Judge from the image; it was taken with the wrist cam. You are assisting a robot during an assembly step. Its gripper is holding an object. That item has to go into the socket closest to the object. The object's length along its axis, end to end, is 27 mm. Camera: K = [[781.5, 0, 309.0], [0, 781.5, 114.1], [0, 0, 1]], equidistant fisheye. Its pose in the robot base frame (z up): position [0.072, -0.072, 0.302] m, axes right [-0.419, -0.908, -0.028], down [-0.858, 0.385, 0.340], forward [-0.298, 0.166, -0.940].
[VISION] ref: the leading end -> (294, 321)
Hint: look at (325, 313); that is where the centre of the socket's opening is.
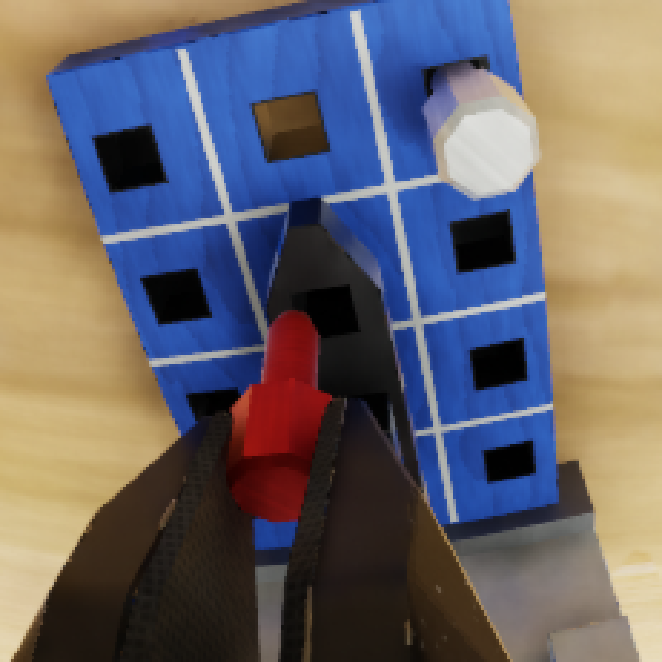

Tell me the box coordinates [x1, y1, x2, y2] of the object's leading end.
[273, 305, 315, 337]

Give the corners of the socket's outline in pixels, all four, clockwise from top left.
(289, 294), (349, 283), (360, 332), (303, 341)

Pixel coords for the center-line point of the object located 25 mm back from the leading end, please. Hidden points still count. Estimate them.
(280, 480)

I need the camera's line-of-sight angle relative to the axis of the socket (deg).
34 deg

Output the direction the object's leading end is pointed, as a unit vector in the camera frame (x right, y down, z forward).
[0.04, -0.43, 0.90]

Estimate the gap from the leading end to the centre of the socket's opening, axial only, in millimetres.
2.9 mm

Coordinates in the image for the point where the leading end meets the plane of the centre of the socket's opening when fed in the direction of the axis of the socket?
(295, 308)

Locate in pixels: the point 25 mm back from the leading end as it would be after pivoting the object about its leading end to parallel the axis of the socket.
(282, 464)

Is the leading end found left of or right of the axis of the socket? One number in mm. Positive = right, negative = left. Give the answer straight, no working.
-3.9

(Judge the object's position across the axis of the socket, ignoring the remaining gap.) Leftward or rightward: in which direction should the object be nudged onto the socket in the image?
Rightward

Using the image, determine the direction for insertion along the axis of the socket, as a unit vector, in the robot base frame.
[0.00, 0.00, -1.00]

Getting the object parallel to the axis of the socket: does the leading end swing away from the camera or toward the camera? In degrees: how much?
away, 6 deg

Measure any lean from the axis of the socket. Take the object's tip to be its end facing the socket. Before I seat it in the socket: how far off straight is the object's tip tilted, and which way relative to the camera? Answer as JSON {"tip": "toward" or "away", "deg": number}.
{"tip": "toward", "deg": 6}

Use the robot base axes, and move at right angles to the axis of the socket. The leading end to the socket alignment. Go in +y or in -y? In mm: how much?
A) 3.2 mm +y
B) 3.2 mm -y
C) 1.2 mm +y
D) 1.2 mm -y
B

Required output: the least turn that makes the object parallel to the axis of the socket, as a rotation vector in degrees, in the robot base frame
[3, 5, 0]

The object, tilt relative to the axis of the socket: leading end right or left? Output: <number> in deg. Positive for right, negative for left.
0

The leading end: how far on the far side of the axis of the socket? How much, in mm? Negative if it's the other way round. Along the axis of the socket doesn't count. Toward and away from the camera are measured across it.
-0.5
